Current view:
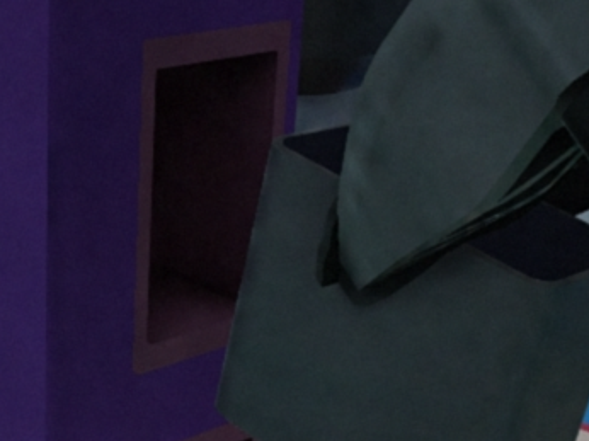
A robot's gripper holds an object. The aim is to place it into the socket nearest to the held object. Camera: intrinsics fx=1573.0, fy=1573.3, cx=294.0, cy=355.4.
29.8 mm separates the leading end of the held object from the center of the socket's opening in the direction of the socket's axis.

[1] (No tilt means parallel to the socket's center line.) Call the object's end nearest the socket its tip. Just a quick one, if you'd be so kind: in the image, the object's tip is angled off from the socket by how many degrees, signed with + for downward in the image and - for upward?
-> -8°

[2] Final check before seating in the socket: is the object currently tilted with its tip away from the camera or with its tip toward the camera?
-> It is tilted with its tip 5° toward the camera.

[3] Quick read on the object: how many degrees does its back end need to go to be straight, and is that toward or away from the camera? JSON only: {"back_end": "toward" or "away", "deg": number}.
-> {"back_end": "toward", "deg": 5}

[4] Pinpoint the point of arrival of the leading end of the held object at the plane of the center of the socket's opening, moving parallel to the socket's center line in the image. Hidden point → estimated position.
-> (168, 217)

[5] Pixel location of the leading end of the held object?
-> (289, 263)

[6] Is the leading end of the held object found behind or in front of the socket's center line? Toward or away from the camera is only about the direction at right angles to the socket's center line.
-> in front

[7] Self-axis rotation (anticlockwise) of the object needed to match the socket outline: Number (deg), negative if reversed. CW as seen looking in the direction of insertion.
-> 1

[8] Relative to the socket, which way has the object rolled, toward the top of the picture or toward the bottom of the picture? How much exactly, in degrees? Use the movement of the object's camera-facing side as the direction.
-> 1° up

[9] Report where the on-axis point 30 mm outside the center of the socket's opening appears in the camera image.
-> (334, 241)

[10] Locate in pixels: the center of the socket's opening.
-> (212, 198)

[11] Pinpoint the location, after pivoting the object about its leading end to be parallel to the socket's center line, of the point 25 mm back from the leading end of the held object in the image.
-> (404, 306)

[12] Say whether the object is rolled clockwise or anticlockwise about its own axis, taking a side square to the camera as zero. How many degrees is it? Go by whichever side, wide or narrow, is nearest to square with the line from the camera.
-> 29° anticlockwise

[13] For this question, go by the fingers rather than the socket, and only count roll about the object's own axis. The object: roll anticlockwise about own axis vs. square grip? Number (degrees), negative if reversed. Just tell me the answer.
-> 1
